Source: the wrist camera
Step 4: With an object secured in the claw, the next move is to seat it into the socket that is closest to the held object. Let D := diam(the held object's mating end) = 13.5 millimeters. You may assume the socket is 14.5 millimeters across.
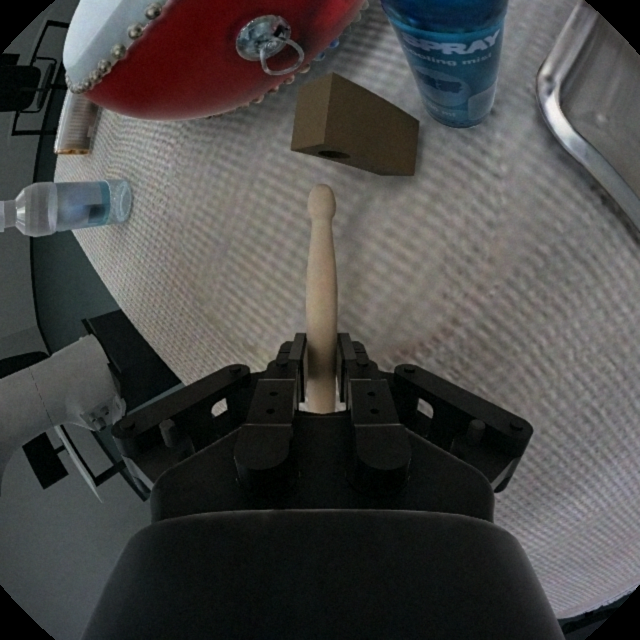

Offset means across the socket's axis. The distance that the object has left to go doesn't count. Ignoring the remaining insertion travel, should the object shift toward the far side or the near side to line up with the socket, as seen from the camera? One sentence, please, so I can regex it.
It should shift toward the near side.

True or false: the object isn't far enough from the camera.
False

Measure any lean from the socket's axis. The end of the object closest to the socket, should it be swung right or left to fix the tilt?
It should be swung right.

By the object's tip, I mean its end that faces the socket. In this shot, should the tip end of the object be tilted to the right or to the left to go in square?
It should be tilted to the right.

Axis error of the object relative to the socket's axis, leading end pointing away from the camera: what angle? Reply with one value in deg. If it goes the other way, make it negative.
4

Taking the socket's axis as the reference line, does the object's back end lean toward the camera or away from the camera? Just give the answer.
toward

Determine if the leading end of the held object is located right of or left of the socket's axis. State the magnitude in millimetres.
left, 4.1 mm

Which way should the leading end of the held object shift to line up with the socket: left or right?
right
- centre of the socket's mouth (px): (334, 154)
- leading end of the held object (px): (321, 184)
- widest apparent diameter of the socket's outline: 33 px
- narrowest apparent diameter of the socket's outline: 7 px
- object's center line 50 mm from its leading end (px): (322, 287)
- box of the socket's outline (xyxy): [317, 150, 350, 158]
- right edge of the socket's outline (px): (350, 156)
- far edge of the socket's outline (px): (333, 158)
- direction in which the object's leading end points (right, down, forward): [0.00, -0.96, -0.28]
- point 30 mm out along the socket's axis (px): (326, 219)
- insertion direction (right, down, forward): [0.11, -0.93, -0.35]
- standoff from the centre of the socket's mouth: 13.3 mm
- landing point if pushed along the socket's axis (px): (324, 157)
